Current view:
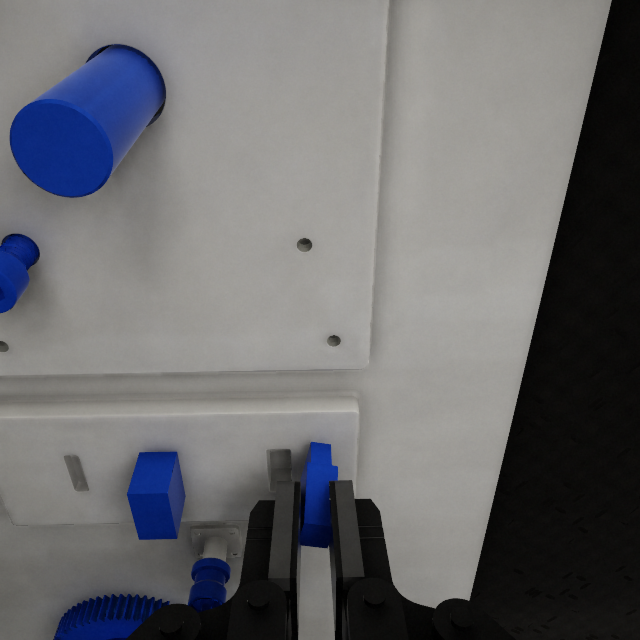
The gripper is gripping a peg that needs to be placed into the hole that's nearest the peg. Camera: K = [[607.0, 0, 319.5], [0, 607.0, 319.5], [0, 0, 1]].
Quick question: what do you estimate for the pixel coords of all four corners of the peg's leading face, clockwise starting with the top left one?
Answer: (310, 441), (331, 444), (318, 484), (299, 482)
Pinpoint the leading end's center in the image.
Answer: (315, 463)
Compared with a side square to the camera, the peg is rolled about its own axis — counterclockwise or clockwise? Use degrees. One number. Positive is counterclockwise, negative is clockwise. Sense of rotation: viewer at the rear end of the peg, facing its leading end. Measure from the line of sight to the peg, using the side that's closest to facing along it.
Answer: -12
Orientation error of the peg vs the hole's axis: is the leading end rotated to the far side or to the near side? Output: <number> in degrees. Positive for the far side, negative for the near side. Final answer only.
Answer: 0
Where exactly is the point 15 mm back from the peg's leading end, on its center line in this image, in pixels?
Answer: (315, 502)
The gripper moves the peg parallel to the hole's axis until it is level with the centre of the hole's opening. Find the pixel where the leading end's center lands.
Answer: (314, 459)
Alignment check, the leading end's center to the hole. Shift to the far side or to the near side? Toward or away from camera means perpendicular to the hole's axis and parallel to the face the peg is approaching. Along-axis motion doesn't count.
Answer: far side
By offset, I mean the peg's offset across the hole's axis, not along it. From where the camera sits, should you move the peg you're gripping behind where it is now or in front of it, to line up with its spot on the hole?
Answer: Behind
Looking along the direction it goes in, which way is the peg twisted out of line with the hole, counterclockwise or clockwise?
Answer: It's twisted 12° clockwise out of line.
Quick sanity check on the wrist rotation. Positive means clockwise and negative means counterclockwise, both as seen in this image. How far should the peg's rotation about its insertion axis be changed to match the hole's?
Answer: -12°
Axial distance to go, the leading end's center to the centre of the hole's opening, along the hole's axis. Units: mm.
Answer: 2 mm
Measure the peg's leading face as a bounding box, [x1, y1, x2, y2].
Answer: [299, 441, 331, 484]
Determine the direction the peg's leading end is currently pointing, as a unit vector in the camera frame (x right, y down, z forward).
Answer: [-0.02, -0.55, 0.83]
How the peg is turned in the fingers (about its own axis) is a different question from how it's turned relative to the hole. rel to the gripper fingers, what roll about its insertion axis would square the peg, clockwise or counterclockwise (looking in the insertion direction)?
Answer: counterclockwise
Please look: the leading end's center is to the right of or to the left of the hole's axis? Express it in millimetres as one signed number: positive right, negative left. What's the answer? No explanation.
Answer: 11
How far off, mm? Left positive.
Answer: -11 mm
